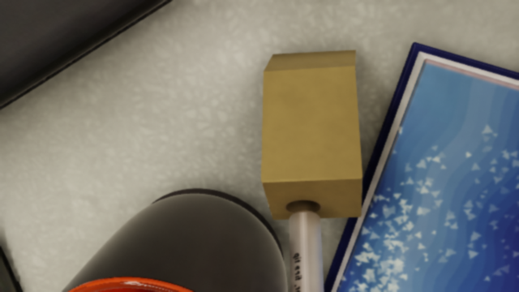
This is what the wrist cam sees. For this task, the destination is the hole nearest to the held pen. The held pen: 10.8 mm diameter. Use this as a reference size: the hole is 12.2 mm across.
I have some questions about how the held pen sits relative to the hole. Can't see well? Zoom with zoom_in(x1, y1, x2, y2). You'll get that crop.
zoom_in(250, 132, 410, 292)
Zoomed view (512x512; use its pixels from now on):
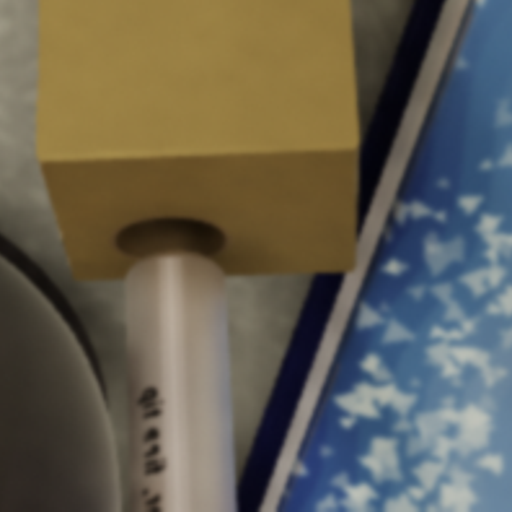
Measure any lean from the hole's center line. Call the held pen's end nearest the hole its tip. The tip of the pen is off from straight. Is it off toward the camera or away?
away
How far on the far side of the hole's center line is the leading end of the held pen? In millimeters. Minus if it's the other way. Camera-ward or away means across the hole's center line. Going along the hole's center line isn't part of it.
0.3
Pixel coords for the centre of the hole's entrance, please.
(170, 240)
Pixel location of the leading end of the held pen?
(174, 270)
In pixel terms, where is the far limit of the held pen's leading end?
(175, 294)
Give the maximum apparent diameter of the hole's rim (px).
112
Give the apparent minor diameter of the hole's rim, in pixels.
44
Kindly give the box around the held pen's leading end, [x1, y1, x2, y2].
[125, 246, 224, 294]
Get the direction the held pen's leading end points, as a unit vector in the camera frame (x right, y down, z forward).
[0.01, -0.82, 0.58]
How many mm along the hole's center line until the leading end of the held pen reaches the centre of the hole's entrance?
3.4 mm
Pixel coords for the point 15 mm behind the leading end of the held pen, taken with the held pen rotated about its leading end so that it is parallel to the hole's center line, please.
(177, 404)
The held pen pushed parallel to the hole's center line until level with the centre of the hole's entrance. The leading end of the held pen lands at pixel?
(174, 241)
